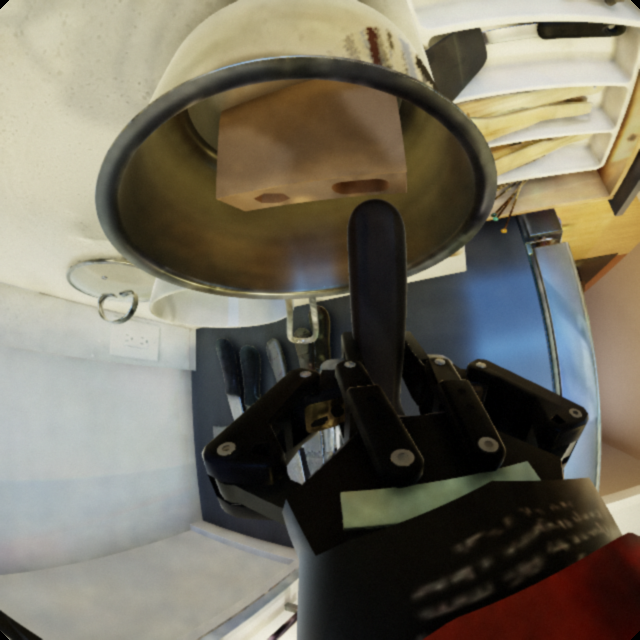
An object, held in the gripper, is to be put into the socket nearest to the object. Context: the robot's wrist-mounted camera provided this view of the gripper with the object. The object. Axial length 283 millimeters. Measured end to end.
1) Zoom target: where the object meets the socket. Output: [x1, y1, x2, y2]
[230, 140, 520, 430]
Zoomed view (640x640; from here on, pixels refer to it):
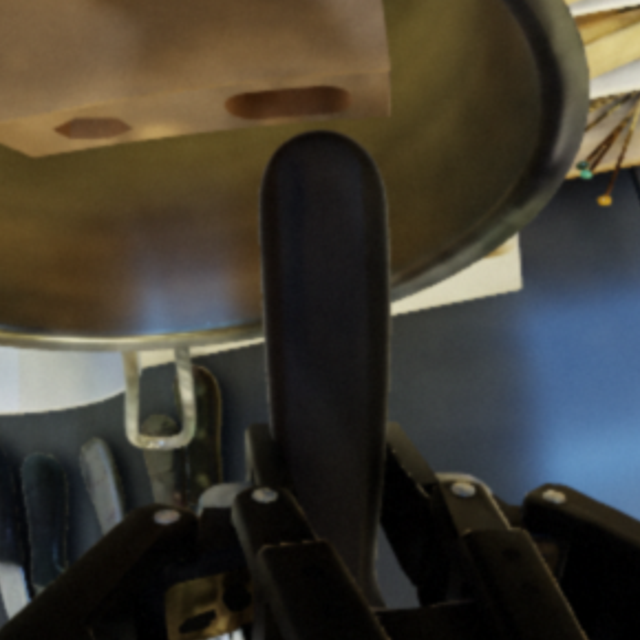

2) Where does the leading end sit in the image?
[318, 131]

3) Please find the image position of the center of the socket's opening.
[288, 103]

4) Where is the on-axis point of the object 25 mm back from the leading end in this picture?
[324, 236]

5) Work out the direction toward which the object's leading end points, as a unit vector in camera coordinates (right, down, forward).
[-0.05, -0.98, -0.17]

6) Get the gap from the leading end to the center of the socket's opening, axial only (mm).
8.1

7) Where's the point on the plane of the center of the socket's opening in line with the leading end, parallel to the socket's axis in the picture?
[316, 99]

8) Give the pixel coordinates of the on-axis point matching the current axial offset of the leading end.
[290, 135]

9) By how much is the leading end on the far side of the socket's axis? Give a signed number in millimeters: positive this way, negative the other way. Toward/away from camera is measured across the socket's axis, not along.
-2.2

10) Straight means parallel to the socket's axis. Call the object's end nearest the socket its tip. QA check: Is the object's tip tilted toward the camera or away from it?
The tip is tilted 4° toward the camera.

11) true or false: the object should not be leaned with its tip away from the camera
false
